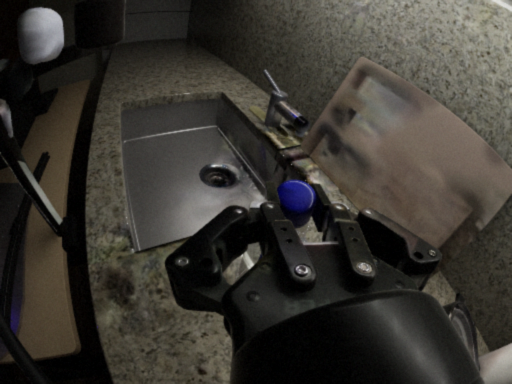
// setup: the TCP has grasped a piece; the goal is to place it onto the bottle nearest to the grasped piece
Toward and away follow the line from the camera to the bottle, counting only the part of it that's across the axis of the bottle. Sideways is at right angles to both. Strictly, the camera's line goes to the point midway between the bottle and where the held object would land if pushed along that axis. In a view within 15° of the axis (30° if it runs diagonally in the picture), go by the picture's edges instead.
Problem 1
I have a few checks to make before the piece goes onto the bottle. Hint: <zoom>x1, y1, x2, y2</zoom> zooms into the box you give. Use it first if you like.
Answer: <zoom>230, 180, 330, 280</zoom>
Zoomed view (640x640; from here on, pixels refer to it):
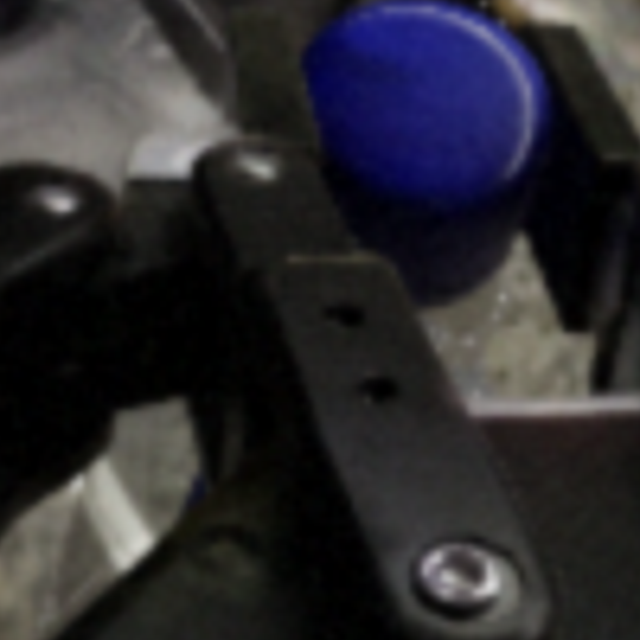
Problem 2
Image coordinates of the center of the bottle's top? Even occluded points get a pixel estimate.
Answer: (420, 270)
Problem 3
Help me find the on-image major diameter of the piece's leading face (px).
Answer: 249
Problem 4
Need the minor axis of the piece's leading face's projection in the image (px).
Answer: 210
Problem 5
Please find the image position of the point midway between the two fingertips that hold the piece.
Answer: (393, 91)
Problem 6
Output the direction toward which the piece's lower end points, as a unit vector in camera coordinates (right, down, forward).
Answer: [0.00, 0.59, 0.81]
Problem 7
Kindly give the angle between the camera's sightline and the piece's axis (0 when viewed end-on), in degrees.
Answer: 32
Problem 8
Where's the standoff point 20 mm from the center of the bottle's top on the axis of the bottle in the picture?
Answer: (473, 173)
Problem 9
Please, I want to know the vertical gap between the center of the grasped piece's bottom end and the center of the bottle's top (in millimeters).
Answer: 13.1
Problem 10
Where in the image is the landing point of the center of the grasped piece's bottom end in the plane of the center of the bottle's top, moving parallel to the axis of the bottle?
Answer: (366, 264)
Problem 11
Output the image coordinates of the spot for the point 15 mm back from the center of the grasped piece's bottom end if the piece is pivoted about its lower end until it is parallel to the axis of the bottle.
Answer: (437, 121)
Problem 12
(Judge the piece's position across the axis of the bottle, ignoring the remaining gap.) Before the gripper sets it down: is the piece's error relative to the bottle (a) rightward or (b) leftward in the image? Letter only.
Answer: b
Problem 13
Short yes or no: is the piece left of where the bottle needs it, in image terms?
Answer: Yes
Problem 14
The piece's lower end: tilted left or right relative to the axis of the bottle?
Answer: Right
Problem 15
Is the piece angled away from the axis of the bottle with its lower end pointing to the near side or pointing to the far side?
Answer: Far side
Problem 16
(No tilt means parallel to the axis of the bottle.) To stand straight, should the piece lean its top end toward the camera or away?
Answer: away
